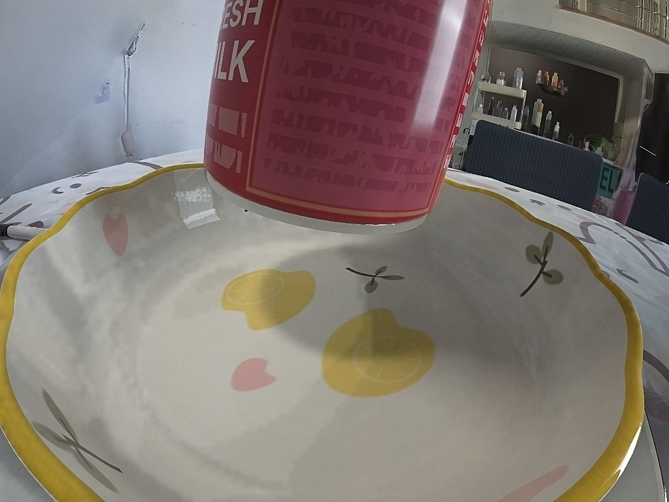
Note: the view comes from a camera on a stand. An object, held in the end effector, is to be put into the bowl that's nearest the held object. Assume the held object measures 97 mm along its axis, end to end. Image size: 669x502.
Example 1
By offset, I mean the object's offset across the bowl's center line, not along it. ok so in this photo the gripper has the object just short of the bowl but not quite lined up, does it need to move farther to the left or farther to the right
farther to the right

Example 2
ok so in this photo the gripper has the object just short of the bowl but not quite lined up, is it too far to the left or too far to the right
too far to the left

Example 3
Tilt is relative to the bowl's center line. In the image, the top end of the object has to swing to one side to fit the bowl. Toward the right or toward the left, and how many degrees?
Toward the left, 6.7°

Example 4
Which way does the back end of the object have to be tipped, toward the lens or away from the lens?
Away from the lens

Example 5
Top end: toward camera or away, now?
toward

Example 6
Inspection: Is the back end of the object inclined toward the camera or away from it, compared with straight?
The back end is inclined 3.1° toward the camera.

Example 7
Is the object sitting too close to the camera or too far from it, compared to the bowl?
Too far
